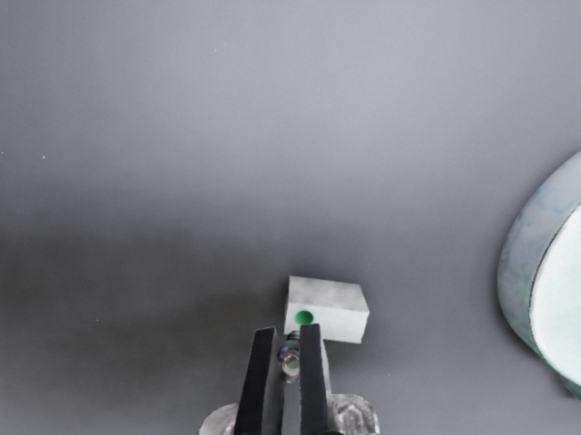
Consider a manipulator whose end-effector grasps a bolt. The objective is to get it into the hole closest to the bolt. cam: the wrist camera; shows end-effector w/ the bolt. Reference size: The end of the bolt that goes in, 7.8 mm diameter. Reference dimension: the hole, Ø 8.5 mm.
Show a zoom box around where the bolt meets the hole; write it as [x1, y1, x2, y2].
[190, 260, 350, 420]
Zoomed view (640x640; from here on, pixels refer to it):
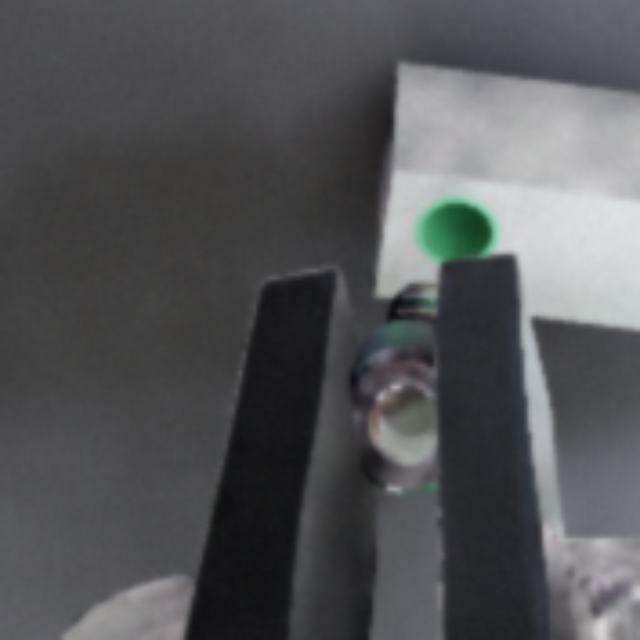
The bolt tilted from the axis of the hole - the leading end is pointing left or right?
Right
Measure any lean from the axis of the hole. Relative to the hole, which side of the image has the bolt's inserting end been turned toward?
Right
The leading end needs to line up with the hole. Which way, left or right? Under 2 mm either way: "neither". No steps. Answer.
Right
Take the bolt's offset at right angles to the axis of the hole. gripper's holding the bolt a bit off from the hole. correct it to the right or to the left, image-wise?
to the right
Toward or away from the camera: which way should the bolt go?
Toward the camera
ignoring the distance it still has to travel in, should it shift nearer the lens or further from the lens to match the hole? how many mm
nearer the lens, 3.4 mm
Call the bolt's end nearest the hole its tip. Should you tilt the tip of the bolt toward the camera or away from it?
toward
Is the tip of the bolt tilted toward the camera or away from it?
away
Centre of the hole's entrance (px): (457, 232)
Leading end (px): (423, 317)
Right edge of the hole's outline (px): (492, 232)
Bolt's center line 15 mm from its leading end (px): (413, 378)
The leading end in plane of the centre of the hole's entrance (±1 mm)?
No
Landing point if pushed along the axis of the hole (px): (424, 255)
